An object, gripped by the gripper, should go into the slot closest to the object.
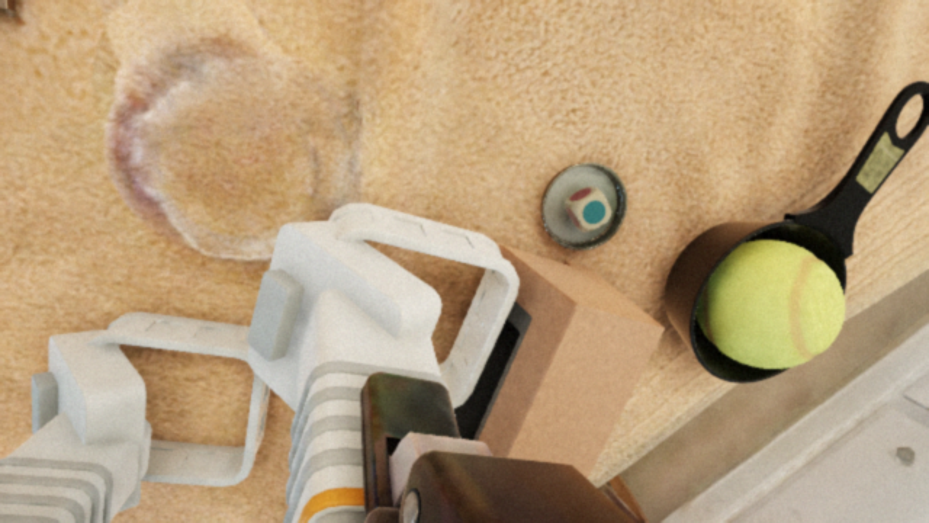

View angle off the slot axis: 60°
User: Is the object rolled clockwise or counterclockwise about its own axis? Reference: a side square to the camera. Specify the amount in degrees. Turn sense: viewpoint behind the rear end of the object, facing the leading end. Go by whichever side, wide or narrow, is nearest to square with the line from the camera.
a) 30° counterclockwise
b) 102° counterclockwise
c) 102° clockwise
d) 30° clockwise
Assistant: d
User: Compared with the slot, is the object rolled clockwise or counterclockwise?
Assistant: Clockwise
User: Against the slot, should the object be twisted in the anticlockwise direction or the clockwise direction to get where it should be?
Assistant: anticlockwise
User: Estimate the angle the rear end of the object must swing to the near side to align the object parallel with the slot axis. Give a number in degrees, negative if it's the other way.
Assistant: 3
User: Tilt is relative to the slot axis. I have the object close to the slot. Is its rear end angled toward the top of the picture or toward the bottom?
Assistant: Bottom
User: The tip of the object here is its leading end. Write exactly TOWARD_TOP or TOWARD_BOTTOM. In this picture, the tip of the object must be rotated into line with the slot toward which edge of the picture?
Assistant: TOWARD_BOTTOM
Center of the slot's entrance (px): (472, 394)
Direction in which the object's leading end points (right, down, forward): [0.90, 0.22, 0.38]
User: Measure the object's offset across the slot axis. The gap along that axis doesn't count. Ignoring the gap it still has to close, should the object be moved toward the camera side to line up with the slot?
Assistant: No
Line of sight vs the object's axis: 64°
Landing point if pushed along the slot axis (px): (492, 330)
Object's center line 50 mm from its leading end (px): (374, 308)
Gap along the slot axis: 4.2 mm
